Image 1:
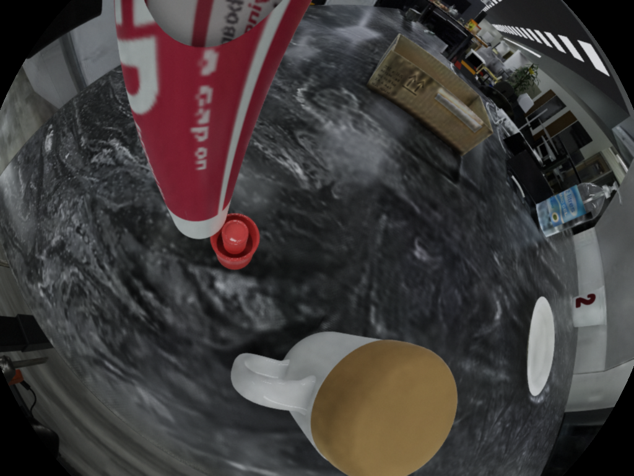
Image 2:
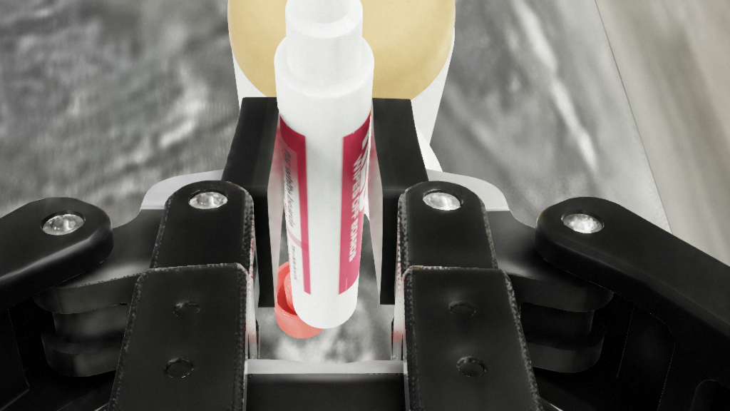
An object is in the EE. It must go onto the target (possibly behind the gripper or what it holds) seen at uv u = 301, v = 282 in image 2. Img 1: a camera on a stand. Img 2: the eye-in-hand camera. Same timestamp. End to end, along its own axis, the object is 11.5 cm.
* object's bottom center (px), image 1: (199, 212)
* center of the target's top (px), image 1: (235, 231)
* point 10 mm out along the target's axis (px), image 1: (235, 221)
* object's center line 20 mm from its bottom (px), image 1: (197, 183)
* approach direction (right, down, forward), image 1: [-0.34, 0.30, 0.89]
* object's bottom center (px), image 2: (324, 300)
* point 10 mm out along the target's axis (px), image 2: (300, 270)
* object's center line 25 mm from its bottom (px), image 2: (324, 253)
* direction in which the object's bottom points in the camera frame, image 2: [-0.04, 0.54, 0.84]
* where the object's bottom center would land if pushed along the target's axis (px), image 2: (324, 314)
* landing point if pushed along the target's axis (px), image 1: (203, 226)

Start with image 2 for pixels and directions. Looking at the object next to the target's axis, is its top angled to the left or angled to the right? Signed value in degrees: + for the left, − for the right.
0

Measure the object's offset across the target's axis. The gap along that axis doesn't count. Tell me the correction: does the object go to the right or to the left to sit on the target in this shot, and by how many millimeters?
To the left, 6 millimeters

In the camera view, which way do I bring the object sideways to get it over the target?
To the left

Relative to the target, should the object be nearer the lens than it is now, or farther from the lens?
Farther

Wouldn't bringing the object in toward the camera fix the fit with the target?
No

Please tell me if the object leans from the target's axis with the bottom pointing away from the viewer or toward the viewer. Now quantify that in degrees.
toward, 7 degrees

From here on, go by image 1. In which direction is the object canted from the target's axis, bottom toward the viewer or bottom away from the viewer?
away

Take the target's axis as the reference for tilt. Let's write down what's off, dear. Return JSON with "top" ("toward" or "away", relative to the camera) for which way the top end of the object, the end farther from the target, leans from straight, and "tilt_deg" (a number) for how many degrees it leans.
{"top": "toward", "tilt_deg": 6}
